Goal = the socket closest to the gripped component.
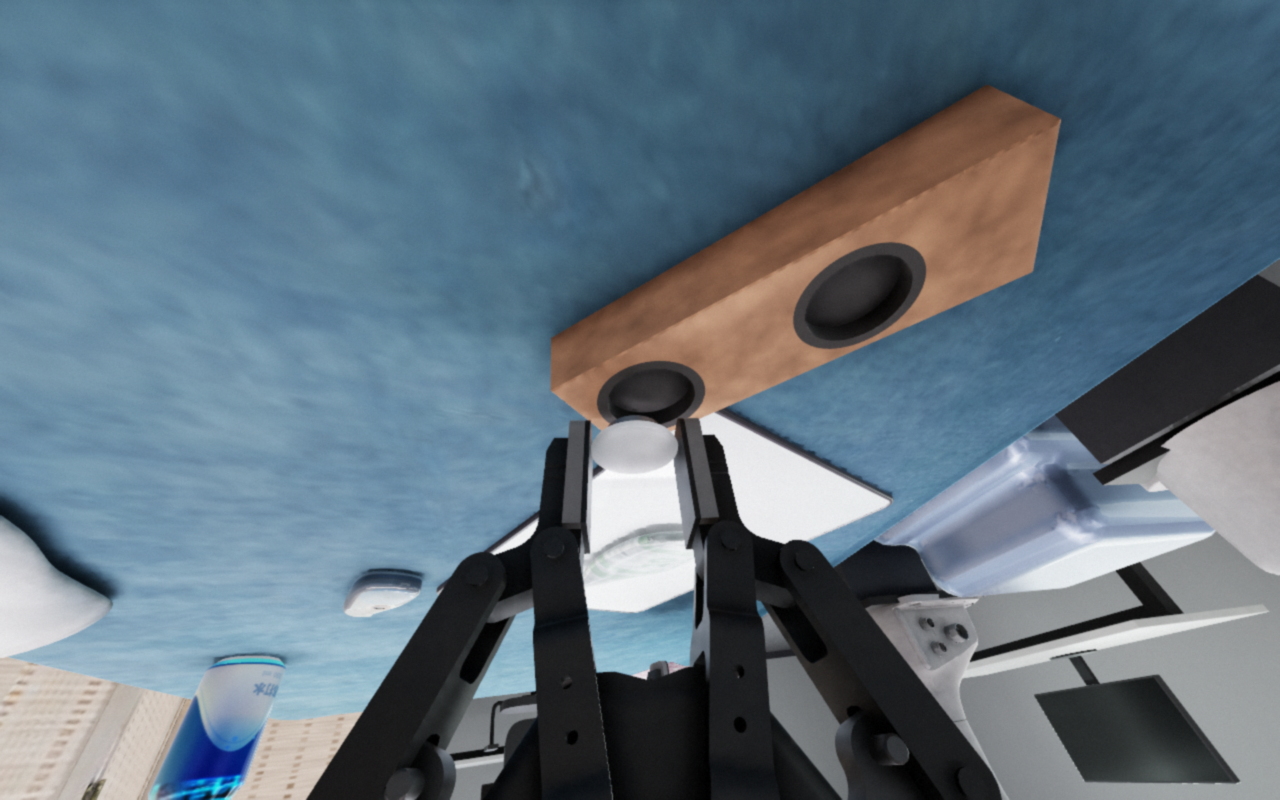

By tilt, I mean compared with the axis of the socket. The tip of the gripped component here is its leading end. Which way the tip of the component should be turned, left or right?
It should be turned to the left.

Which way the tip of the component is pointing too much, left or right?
It points too much to the right.

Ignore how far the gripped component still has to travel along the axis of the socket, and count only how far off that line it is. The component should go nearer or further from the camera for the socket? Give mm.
Further, 1.2 mm.

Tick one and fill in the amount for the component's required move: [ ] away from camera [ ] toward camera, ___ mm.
Away from camera, 1.2 mm

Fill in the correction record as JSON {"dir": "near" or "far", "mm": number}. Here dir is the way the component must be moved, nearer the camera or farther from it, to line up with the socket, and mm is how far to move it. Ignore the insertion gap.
{"dir": "far", "mm": 1.2}

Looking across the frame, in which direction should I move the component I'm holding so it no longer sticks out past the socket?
To the right.

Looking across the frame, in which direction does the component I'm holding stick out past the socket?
To the left.

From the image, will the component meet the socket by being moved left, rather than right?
No
